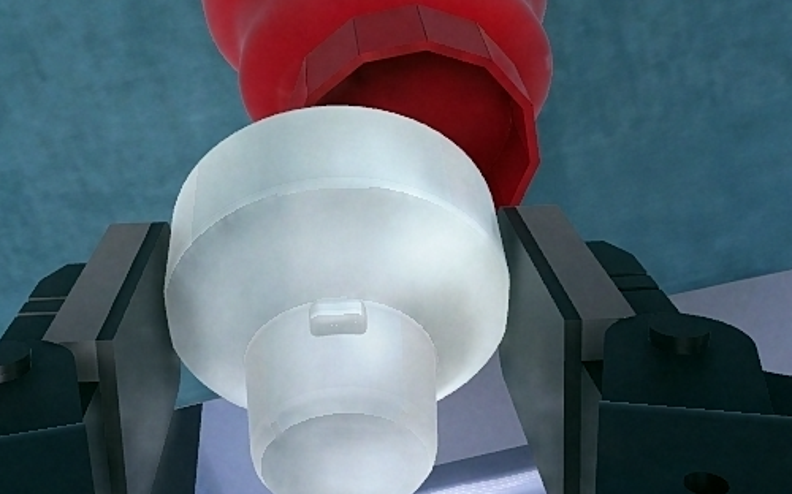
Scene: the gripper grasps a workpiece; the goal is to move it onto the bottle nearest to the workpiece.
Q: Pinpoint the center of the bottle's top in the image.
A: [414, 157]
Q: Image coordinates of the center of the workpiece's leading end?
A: [333, 232]
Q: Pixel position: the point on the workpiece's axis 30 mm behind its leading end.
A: [342, 423]
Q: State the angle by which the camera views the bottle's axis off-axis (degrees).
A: 30°
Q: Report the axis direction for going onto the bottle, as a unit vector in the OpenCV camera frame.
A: [-0.03, -0.46, 0.89]
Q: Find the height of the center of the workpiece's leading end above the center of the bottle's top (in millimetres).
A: 15.1 mm
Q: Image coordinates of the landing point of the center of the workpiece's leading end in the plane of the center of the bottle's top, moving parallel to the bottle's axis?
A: [328, 173]
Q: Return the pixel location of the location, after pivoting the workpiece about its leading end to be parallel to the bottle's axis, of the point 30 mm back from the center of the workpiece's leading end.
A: [346, 389]
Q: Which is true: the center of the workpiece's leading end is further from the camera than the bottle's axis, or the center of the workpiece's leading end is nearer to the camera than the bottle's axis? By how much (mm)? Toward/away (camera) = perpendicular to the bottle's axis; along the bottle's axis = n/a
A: Further, 0.5 mm
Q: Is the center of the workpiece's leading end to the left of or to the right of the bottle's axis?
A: Left
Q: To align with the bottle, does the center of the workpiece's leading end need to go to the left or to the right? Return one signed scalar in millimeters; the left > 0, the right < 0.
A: -12.3
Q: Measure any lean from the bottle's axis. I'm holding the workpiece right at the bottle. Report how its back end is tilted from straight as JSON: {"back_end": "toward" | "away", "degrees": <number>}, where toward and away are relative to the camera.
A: {"back_end": "away", "degrees": 9}
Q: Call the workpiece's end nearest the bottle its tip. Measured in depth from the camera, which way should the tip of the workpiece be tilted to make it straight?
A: Away from the camera
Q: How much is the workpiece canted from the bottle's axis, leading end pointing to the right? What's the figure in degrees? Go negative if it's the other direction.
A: 2
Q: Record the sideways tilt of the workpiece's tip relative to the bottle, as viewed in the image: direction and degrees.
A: Right, 2°
